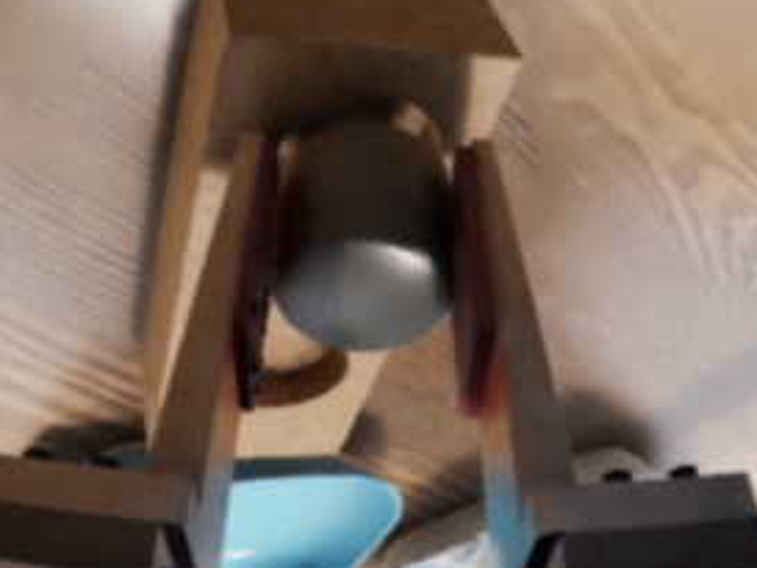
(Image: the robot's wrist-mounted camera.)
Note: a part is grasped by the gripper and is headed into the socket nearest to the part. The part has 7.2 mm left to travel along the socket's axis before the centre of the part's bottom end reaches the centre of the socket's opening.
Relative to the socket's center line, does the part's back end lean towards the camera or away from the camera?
towards
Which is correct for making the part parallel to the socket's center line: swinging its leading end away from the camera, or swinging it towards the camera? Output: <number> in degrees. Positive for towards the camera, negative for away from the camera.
5.5
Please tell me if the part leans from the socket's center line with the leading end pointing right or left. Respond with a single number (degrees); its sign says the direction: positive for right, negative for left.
12.3
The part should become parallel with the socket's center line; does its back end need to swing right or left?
right
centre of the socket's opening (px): (358, 163)
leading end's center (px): (365, 189)
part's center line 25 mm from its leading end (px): (363, 293)
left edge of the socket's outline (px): (276, 188)
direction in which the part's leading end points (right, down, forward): [0.03, -0.60, 0.80]
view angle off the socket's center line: 45.1°
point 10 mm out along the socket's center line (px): (369, 200)
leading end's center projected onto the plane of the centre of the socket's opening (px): (357, 162)
